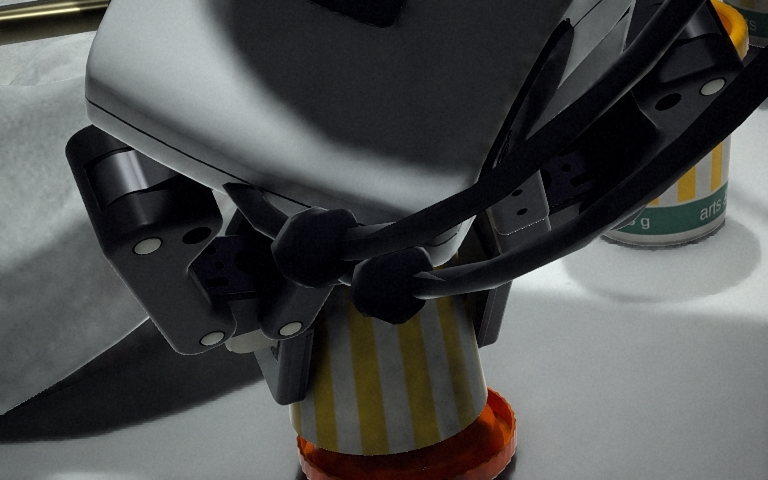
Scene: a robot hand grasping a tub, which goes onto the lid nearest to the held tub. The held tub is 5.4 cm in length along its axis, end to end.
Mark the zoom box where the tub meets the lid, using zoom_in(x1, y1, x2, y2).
zoom_in(220, 100, 600, 480)
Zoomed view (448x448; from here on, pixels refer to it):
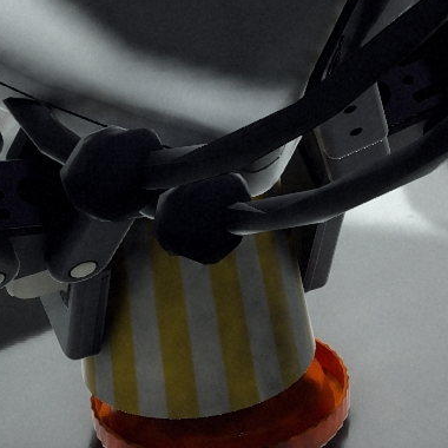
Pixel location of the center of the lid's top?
(218, 381)
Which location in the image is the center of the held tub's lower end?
(198, 357)
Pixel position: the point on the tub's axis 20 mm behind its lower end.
(186, 268)
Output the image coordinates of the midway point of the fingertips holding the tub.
(179, 283)
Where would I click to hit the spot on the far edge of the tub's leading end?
(193, 301)
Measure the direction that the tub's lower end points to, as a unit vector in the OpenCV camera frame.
[0.12, 0.89, 0.44]
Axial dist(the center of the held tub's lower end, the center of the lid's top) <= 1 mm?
No
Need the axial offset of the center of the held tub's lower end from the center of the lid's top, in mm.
9 mm
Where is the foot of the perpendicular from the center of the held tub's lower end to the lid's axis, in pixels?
(215, 343)
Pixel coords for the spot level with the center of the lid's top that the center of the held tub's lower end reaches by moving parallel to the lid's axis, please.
(202, 395)
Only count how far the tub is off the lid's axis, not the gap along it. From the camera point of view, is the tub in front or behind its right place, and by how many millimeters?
In front, 5 mm
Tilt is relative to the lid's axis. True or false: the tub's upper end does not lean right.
true
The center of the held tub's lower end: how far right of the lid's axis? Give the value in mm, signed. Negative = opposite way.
-4
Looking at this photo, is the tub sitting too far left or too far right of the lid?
It's sitting too far left.
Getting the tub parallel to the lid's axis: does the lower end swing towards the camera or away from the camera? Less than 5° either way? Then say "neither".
neither
